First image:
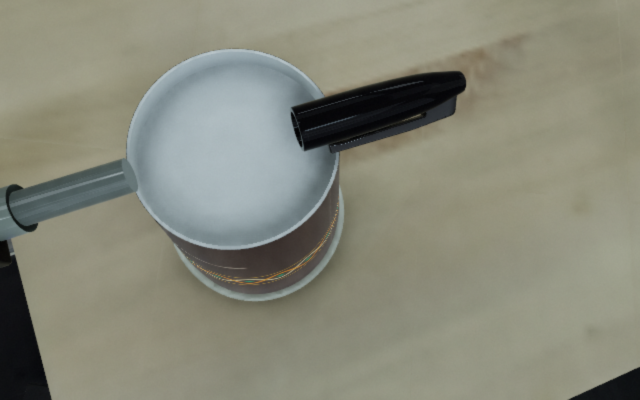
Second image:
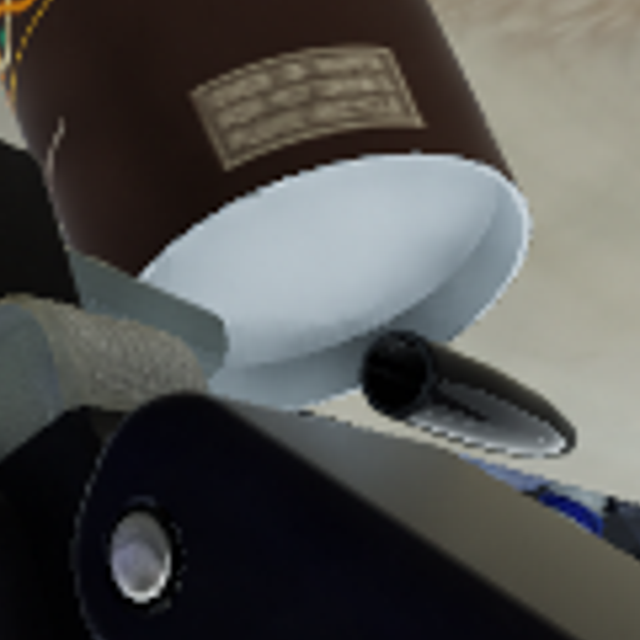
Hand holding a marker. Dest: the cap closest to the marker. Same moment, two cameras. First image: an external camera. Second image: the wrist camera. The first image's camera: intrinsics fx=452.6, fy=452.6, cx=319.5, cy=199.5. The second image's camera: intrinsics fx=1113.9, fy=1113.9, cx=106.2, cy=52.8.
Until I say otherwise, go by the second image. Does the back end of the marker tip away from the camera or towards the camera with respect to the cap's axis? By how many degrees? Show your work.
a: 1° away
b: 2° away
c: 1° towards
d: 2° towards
Leading end at (199,347)
10 mm back along its center line: (140,322)
If it were straight, that would be at (140,326)
The difference has a component of 2.0 px away from the camera
At about 6.04 px/mm, that's 2.0 / 6.04 = 0.3 mm
Its back end leans asin(0.3 / 10) = 2° that way, so its leading end points towards the camera
=> b
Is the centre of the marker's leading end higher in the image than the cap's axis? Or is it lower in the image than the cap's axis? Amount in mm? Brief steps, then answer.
Leading end at (199,347), cap at (395,372)
Gap along the axis ≈ 44.5 mm
Pushed straight in, it lands at (407,420)
Its miss has a component of 40.2 px down in the image
Scale that way ≈ 7.1 px/mm
Offset = 40.2 / 7.1 = 5.7 mm
=> 5.7 mm lower
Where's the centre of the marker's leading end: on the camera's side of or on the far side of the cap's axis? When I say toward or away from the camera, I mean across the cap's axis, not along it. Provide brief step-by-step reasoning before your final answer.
The second image: leading end at (199,347), cap at (395,372)
The first image: leading end at (130,175), cap at (296,129)
Let g be the gap along the axis, d the offset away from the second image's camera, and s the offset downward in the second image
s ≈ 5.7 mm
In the second image it looks 21.8 mm out along the axis: 0.57 g + 0.82 d - 0.02 s = 21.8
In the first image it looks 43.2 mm out along the axis: 0.99 g + 0.06 d - 0.11 s = 43.2
Solving: g = 44.5 mm, d = -4.2 mm
=> camera's side
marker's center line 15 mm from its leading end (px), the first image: (70,193)
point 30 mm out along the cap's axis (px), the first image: (191,161)
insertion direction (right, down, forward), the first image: [0.94, -0.30, 0.13]
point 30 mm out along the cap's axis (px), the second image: (265,322)
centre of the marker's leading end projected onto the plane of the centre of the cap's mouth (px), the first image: (298,125)
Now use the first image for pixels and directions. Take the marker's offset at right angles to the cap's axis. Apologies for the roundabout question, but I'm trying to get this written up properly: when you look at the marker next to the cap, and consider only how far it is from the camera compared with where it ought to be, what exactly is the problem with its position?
It's too close to the camera
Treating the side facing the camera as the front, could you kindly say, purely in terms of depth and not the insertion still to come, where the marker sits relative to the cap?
In front of it
